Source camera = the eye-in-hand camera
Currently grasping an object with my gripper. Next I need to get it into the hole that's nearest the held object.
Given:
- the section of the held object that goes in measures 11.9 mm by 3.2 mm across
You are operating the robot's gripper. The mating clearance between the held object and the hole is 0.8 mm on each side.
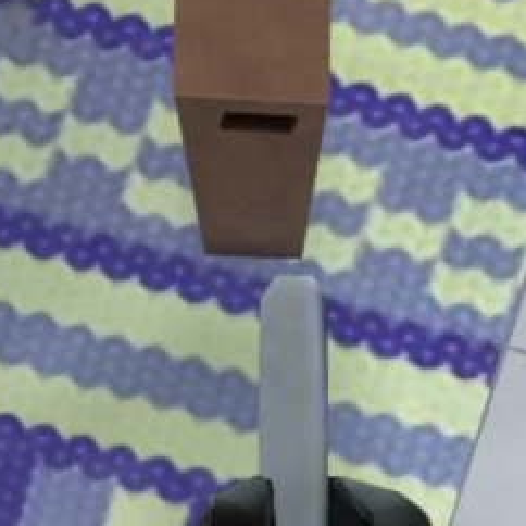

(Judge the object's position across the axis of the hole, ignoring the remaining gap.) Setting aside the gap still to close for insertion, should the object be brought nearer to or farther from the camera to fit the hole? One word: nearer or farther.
farther
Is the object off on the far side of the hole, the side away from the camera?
No
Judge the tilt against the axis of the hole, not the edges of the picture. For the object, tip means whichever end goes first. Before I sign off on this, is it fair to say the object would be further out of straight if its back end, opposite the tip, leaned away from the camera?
Yes
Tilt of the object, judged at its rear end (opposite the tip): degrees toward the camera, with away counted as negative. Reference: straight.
-9°
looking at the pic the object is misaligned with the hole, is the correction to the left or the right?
to the left
